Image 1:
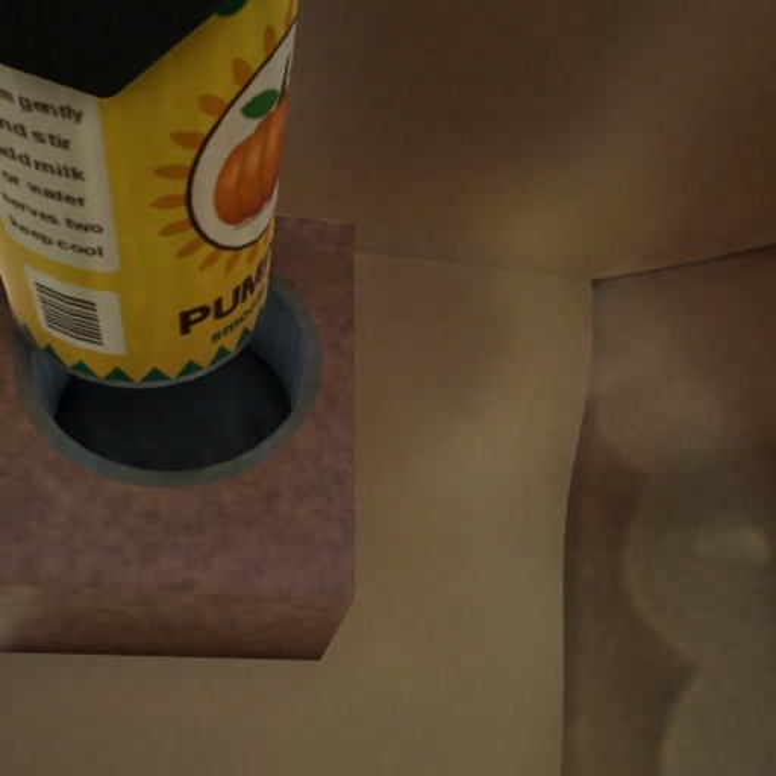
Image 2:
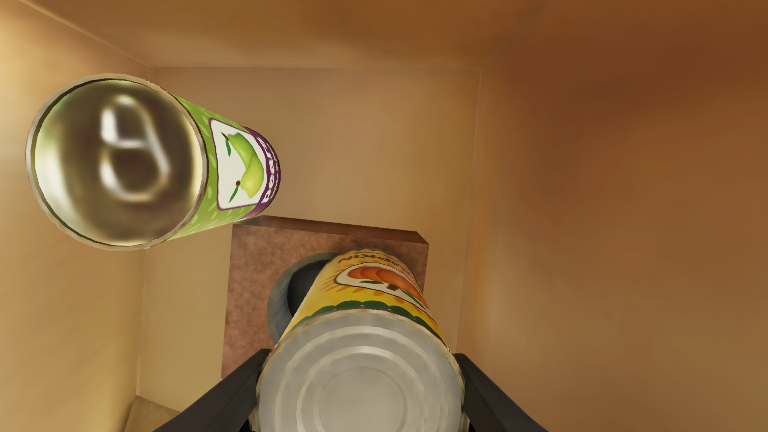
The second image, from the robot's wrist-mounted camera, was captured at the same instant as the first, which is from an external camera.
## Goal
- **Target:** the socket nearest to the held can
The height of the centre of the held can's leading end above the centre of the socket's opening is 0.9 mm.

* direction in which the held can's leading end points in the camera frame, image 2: [-0.04, -0.08, 1.00]

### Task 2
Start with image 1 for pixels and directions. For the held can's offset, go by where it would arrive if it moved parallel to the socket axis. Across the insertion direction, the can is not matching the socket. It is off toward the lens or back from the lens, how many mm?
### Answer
Back from the lens, 17.7 mm.

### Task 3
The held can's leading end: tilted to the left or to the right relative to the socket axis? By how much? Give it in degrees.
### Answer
0°
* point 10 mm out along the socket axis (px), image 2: [328, 322]
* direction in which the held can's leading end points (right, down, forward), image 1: [-0.20, 0.52, 0.83]
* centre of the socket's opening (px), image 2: [330, 314]

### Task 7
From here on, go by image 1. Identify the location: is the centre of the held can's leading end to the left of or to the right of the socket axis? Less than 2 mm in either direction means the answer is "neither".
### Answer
left
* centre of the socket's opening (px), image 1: [175, 351]
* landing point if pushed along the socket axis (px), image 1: [143, 287]
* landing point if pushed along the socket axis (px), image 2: [365, 301]
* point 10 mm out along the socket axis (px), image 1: [174, 323]
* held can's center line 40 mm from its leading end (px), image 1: [129, 141]
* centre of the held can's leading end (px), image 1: [143, 284]
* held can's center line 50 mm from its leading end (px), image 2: [363, 346]
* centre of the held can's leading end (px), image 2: [365, 301]
